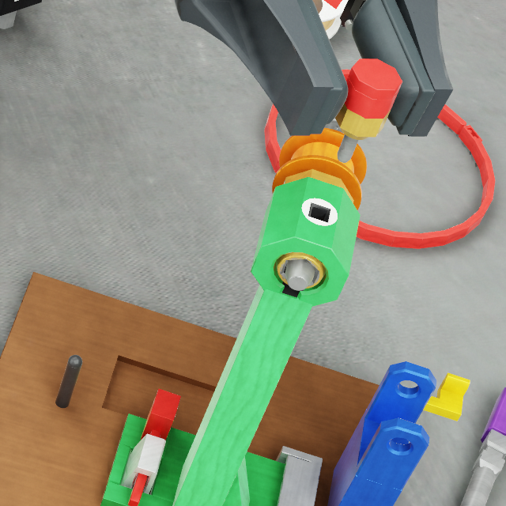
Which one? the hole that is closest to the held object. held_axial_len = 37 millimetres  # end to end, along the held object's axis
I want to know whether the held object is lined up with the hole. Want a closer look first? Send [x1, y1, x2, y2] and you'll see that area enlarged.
[230, 50, 440, 260]
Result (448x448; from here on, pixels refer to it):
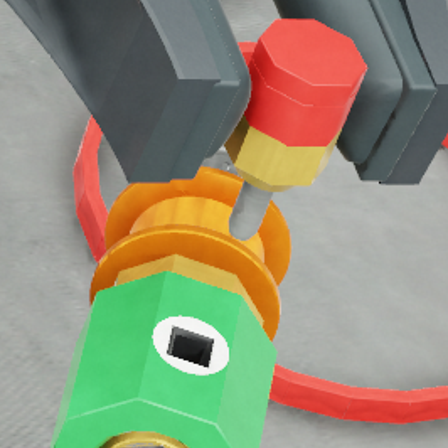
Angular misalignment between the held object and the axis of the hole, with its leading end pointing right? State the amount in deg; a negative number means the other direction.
2
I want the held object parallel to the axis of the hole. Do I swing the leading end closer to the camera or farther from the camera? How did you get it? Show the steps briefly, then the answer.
Leading end at (239, 234)
30 mm back along its center line: (299, 87)
If it were straight, that would be at (301, 96)
The difference has a component of 7.3 px farther from the camera
At about 4.01 px/mm, that's 7.3 / 4.01 = 1.8 mm
Its upper end leans asin(1.8 / 30) = 3° that way, so its leading end points closer to the camera
Answer: Farther
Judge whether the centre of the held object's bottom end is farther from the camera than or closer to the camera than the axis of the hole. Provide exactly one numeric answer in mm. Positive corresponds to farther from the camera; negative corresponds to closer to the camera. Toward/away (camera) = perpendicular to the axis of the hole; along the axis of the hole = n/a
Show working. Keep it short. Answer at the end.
Leading end at (239, 234), hole at (190, 345)
Gap along the axis ≈ 24.9 mm
Pushed straight in, it lands at (191, 342)
Its miss has a component of 3.3 px farther from the camera
Scale that way ≈ 4.09 px/mm
Offset = 3.3 / 4.09 = 0.8 mm
Answer: 0.8
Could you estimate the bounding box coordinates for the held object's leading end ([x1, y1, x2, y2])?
[225, 224, 253, 244]
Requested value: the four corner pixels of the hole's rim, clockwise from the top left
(174, 325), (213, 338), (207, 365), (168, 352)
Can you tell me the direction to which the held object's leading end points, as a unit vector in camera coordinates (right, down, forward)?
[-0.27, 0.71, 0.65]
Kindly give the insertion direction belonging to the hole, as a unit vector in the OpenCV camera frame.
[-0.28, 0.66, 0.70]
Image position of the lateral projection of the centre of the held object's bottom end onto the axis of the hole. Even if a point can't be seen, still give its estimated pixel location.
(239, 238)
